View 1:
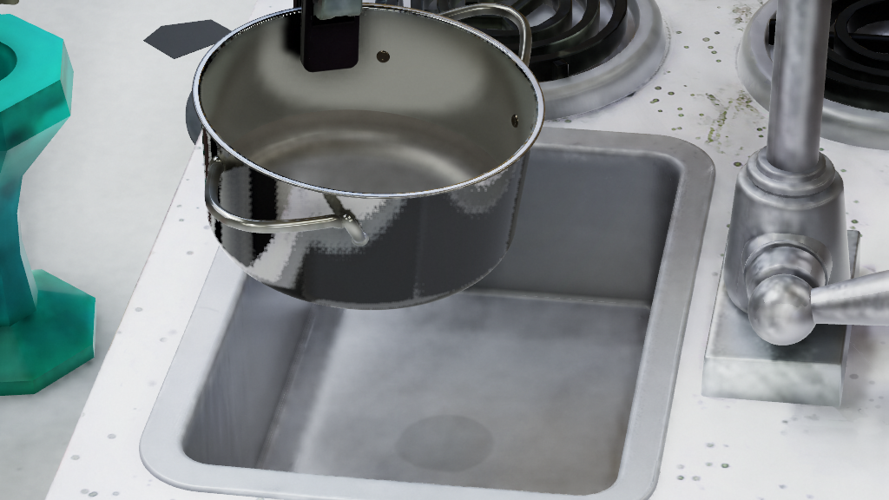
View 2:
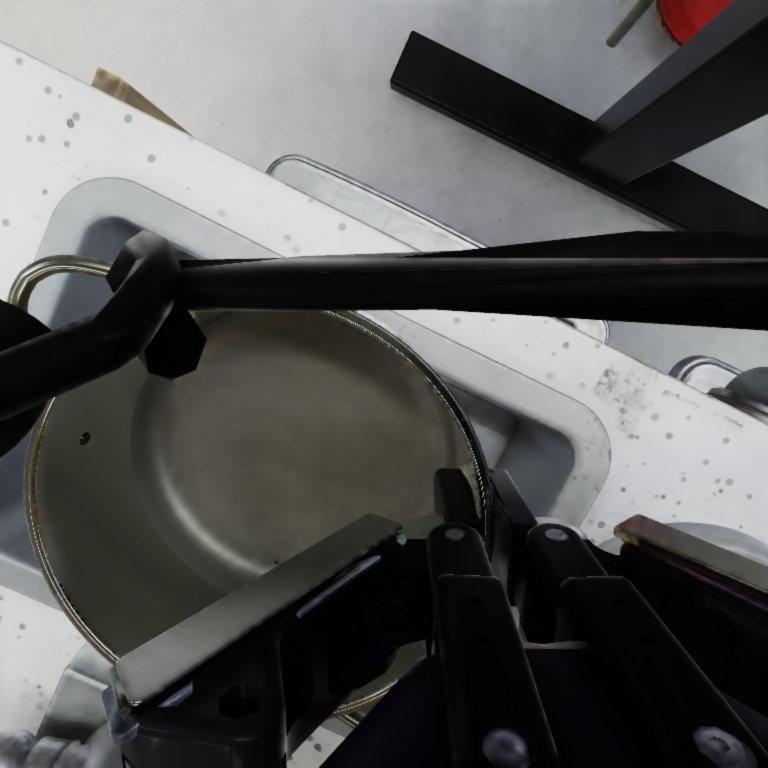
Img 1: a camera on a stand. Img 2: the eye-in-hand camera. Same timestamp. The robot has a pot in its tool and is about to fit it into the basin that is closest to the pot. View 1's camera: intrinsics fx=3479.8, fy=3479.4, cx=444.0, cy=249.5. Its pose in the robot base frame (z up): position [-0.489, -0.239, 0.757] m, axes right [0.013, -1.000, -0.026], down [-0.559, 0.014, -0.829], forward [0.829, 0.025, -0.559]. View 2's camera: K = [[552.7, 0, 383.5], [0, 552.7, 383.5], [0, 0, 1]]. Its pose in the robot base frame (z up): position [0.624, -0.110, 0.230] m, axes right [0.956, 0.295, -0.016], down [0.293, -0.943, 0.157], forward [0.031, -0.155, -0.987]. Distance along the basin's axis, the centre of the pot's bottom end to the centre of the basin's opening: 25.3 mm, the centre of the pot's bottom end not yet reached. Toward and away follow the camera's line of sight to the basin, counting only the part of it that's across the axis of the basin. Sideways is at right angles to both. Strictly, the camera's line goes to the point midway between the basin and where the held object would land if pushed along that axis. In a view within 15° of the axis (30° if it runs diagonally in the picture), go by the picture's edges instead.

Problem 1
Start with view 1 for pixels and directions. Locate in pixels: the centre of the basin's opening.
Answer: (444, 298)

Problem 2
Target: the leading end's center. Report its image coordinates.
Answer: (360, 229)

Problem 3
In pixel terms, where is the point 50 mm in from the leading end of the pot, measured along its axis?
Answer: (367, 120)

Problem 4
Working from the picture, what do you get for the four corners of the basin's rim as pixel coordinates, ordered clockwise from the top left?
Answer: (297, 127), (686, 154), (615, 498), (170, 461)

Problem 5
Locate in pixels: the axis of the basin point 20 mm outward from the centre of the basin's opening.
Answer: (442, 254)

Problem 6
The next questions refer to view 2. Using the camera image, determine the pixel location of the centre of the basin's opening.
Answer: (269, 493)

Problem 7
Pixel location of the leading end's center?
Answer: (301, 449)

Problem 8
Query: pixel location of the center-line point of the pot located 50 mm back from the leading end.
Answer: (263, 508)

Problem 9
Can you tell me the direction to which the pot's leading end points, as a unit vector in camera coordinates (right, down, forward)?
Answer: [0.08, -0.24, 0.97]

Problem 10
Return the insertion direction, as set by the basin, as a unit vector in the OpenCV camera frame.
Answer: [0.02, -0.16, 0.99]

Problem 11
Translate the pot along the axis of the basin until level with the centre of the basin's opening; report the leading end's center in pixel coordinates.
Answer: (311, 432)

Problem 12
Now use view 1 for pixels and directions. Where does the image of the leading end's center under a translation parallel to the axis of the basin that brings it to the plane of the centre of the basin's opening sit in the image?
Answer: (362, 284)

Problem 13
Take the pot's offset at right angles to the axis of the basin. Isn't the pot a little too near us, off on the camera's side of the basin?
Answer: No

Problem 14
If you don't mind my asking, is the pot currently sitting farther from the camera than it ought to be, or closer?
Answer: farther

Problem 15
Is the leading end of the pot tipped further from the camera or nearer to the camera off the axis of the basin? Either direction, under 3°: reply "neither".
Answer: neither

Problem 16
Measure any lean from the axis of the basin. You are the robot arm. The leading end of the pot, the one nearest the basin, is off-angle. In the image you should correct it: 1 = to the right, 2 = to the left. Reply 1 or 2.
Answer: 1

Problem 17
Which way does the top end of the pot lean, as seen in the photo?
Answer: Right
